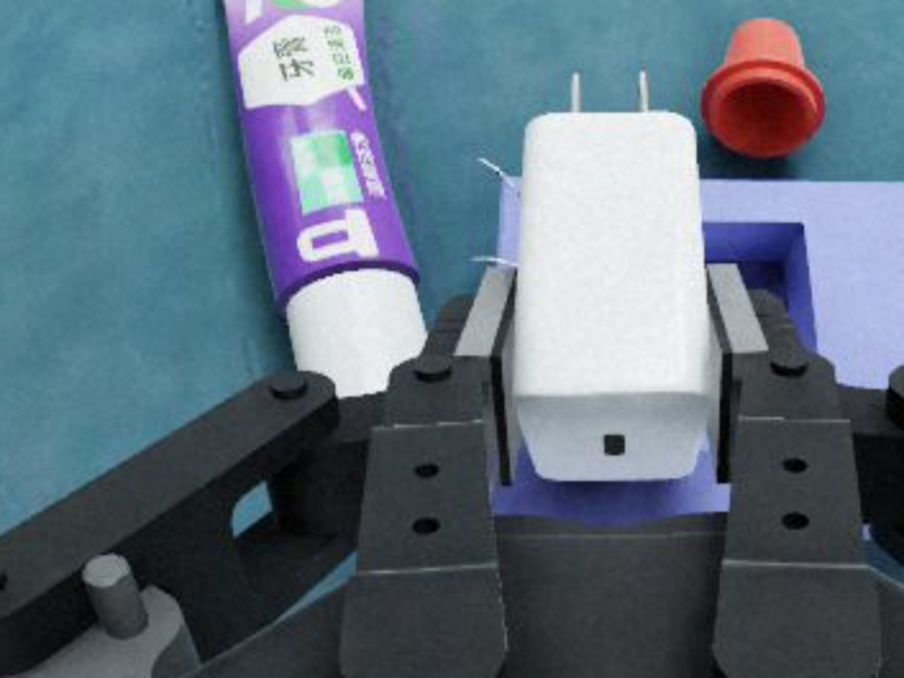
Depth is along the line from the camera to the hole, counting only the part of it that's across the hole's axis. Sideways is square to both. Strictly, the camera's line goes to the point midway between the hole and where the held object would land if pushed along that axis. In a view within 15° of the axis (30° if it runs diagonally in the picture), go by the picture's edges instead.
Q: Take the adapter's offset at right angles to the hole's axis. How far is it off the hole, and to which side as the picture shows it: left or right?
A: 23.4 mm to the left

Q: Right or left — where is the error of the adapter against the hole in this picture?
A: Left

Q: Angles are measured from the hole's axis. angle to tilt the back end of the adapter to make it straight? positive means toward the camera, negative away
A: +2.9°

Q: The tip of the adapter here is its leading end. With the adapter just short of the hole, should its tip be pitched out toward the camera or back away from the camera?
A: Back away from the camera

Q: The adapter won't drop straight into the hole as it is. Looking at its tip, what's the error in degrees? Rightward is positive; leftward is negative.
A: +4.8°

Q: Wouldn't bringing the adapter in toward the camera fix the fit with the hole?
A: No

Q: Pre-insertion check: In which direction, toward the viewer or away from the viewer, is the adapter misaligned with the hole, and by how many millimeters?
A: Toward the viewer, 18.0 mm

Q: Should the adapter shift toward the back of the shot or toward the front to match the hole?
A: Toward the back
